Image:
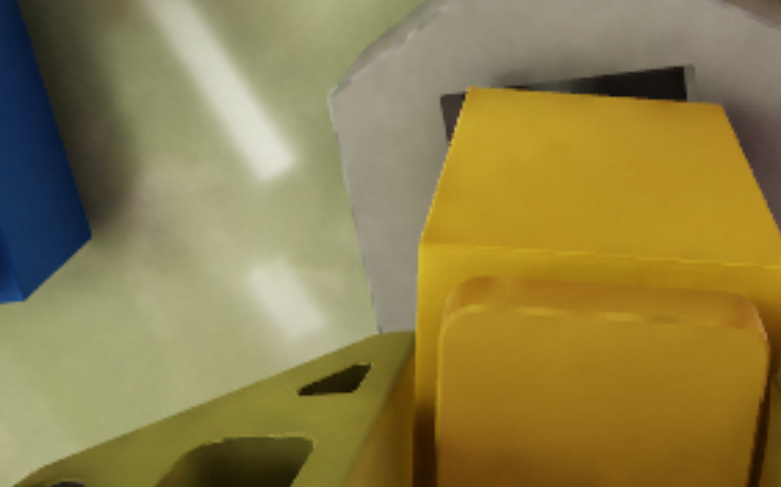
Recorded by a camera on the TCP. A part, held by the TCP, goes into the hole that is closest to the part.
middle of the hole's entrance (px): [582, 196]
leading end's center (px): [585, 209]
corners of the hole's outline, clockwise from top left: [439, 95], [694, 64], [716, 291], [479, 317]
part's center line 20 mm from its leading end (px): [588, 296]
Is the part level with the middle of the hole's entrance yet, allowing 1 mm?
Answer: no
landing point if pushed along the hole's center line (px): [585, 198]
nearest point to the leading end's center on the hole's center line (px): [582, 207]
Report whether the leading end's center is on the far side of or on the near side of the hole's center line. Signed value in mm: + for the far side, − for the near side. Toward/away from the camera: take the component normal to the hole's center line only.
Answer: 0.3
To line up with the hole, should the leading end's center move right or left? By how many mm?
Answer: left, 0.4 mm
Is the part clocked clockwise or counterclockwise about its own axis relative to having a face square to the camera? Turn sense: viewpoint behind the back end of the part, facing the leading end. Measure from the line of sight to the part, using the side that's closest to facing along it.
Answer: clockwise
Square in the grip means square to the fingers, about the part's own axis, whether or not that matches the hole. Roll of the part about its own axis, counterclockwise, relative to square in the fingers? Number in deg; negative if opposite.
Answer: -7
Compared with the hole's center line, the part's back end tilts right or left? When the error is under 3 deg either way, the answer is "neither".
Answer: neither
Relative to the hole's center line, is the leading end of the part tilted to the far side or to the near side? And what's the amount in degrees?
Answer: near side, 1 deg
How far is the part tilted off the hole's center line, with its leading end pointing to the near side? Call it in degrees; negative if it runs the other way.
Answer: 1
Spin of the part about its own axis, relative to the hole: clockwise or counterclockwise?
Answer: clockwise
